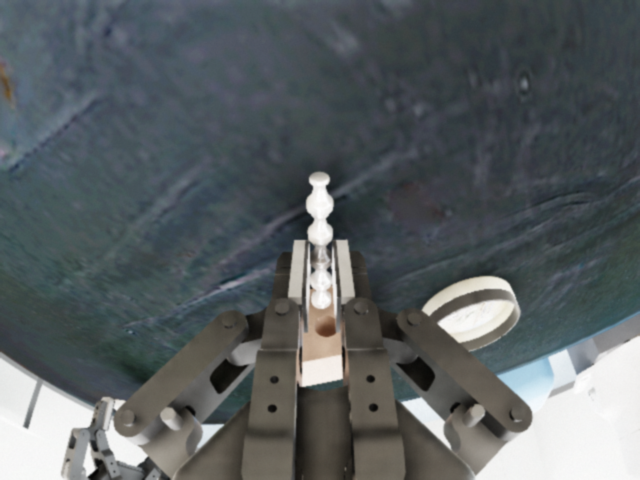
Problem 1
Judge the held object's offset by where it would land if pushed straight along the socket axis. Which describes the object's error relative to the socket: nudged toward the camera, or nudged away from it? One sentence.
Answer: It's nudged away from the camera.
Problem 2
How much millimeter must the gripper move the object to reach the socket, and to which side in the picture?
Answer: 3.2 mm to the right
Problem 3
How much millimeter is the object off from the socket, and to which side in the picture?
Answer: 3.2 mm to the left
